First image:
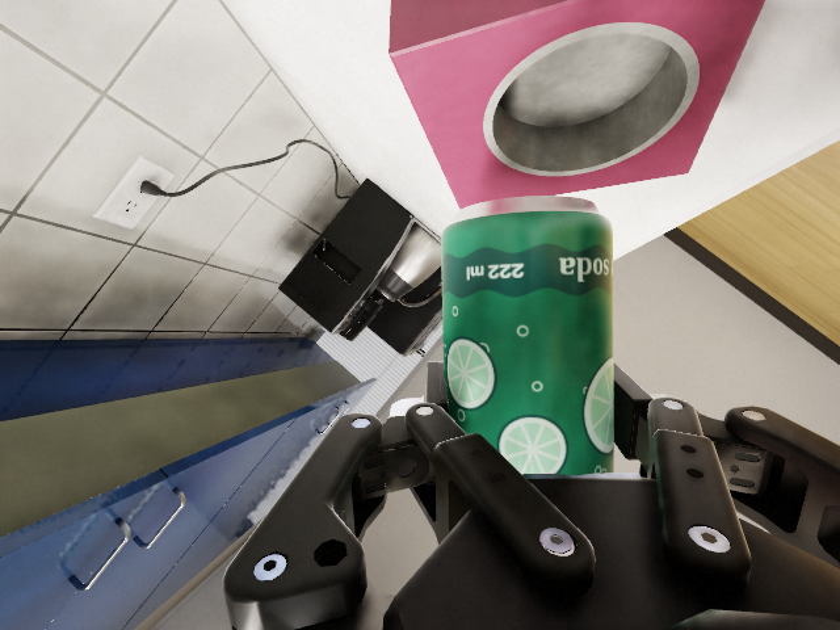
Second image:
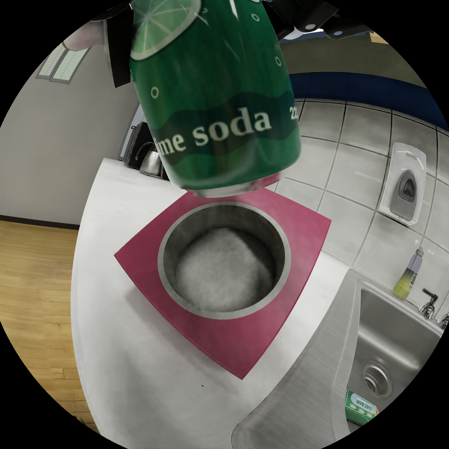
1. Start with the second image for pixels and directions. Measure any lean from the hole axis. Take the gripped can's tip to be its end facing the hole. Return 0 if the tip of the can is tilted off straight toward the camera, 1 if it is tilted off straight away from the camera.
0

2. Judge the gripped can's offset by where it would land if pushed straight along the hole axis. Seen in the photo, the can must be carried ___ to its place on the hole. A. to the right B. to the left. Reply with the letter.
B

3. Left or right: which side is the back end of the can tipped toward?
Left

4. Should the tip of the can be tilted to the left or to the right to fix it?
The tip should be tilted to the left.

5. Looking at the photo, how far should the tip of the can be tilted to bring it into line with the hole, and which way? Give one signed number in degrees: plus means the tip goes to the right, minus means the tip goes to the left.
-11°

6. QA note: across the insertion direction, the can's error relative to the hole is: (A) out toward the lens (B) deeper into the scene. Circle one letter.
B

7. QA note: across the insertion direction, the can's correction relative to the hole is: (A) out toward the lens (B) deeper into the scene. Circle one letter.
A
